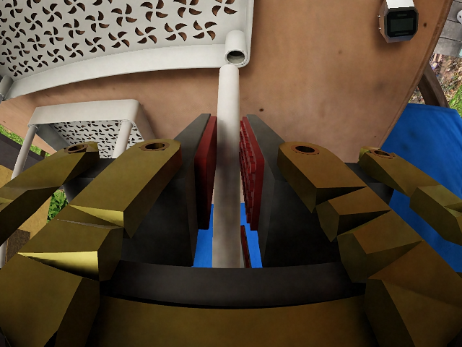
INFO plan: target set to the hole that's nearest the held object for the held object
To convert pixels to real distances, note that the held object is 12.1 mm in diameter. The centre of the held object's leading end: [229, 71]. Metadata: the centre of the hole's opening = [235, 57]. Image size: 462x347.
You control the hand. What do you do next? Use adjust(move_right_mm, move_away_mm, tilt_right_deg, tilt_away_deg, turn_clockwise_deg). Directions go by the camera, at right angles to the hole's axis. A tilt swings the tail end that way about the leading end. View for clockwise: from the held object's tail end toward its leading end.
adjust(4.1, 4.1, -1, 0, 0)

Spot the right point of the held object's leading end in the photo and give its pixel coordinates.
[238, 71]

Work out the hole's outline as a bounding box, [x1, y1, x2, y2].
[227, 51, 244, 64]

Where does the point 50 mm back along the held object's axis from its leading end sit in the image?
[227, 138]

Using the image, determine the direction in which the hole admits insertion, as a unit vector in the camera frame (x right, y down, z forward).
[0.03, -0.93, 0.36]

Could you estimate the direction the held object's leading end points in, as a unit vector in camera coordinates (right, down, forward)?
[0.01, -0.93, 0.36]

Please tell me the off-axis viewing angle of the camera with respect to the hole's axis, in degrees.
40°

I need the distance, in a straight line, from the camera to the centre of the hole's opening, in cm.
16.4 cm

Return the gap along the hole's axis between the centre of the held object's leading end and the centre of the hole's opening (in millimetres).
18.6 mm

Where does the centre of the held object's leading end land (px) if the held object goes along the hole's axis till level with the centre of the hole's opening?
[230, 53]

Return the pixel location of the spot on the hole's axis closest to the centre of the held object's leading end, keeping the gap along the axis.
[235, 75]
